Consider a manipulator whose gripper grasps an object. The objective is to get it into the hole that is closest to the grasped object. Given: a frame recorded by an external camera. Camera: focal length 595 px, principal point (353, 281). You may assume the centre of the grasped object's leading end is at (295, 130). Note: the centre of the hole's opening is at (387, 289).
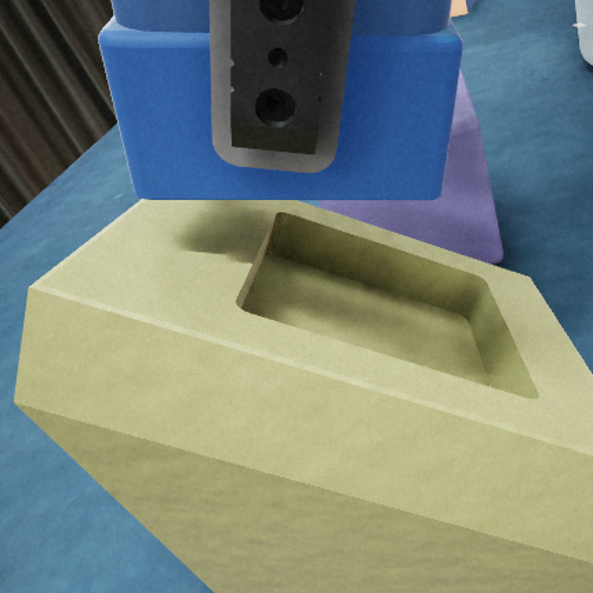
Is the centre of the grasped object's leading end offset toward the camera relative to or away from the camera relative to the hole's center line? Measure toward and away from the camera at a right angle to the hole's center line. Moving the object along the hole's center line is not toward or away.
away
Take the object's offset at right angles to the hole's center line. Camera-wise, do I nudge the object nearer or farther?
nearer
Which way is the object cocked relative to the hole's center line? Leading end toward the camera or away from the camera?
away
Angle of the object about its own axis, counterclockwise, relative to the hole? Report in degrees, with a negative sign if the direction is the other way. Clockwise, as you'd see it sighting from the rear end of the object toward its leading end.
+7
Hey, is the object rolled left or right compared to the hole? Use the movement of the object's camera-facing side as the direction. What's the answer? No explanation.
right
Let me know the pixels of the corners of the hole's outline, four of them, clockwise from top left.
(278, 209), (484, 277), (543, 403), (231, 307)
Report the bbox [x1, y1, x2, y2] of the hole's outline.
[231, 209, 543, 403]
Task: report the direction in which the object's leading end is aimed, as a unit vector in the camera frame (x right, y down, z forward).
[-0.03, 0.76, 0.65]
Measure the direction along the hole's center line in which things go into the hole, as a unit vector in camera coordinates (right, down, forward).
[-0.32, 0.87, 0.38]
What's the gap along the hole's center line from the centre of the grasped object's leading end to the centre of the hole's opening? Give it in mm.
27.7 mm
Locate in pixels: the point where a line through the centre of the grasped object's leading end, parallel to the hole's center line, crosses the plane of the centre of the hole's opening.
(265, 232)
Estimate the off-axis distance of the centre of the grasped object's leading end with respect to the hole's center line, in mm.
35.6 mm
